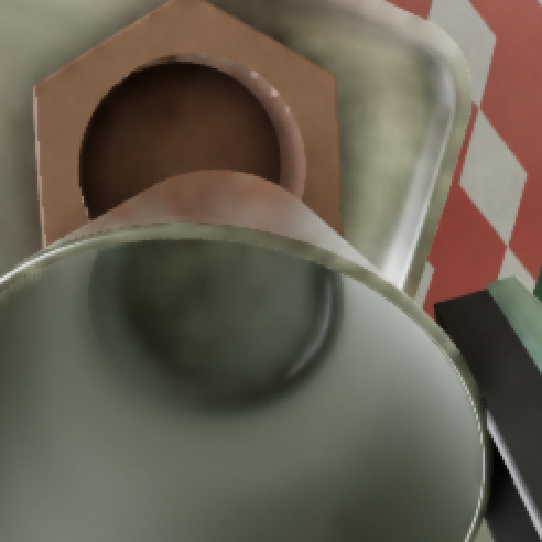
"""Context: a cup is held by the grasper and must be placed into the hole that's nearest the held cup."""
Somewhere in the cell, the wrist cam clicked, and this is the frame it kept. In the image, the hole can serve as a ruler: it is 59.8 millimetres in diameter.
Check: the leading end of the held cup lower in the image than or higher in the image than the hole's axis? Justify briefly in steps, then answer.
Leading end at x=216, y=292, hole at x=195, y=169
Gap along the axis ≈ 29.2 mm
Pushed straight in, it lands at x=191, y=266
Its miss has a component of 96.9 px toward the bottom of the picture
Scale that way ≈ 3.85 px/mm
Offset = 96.9 / 3.85 = 25.2 mm
Answer: Lower
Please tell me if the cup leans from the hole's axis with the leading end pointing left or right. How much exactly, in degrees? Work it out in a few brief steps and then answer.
Leading end at x=216, y=292
50 mm back along its center line: x=205, y=408
If it were straight, that would be at x=294, y=371
The difference has a component of 85.6 px left
At about 6.72 px/mm, that's 85.6 / 6.72 = 12.7 mm
Its rear end leans asin(12.7 / 50) = 15° that way, so its leading end points right
Answer: 15° right
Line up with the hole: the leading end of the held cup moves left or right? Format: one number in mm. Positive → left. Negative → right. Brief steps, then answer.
Leading end at x=216, y=292, hole at x=195, y=169
Gap along the axis ≈ 29.2 mm
Pushed straight in, it lands at x=191, y=266
Its miss has a component of 4.8 px left
Scale that way ≈ 3.82 px/mm
Offset = 4.8 / 3.82 = 1.3 mm
Answer: -1.3
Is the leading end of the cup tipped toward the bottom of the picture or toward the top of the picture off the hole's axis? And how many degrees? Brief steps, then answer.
Leading end at x=216, y=292
50 mm back along its center line: x=205, y=408
If it were straight, that would be at x=294, y=371
The difference has a component of 33.3 px toward the bottom of the picture
At about 6.27 px/mm, that's 33.3 / 6.27 = 5.3 mm
Its rear end leans asin(5.3 / 50) = 6° that way, so its leading end points toward the top of the picture
Answer: 6° up
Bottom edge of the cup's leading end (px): x=218, y=401
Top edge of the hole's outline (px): x=196, y=53
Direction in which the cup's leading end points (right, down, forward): [-0.02, -0.12, 0.99]
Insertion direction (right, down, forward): [-0.28, -0.01, 0.96]
